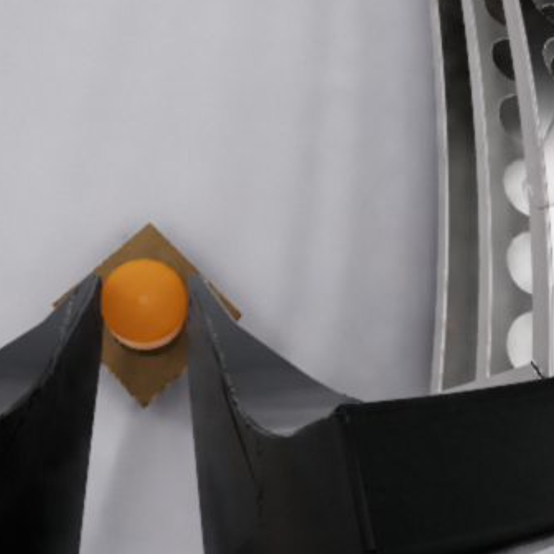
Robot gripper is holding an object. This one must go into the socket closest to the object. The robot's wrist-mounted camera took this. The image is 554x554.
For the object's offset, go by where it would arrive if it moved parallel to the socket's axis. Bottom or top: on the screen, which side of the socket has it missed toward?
bottom

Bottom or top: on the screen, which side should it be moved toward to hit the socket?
top

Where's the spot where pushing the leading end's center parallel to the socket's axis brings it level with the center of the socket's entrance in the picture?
[145, 325]

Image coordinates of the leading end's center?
[144, 308]

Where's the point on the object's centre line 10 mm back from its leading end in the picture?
[143, 300]

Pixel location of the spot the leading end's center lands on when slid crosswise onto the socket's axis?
[147, 300]

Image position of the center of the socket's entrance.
[148, 317]

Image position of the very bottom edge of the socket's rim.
[148, 356]

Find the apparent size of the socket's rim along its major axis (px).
80 px

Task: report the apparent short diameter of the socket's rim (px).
77 px

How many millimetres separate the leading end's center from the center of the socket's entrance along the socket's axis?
Hard to tell when looking along the axis: probably 14 to 33 mm. A look from the side would settle it.

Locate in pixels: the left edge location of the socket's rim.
[108, 316]

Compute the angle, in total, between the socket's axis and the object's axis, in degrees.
1°
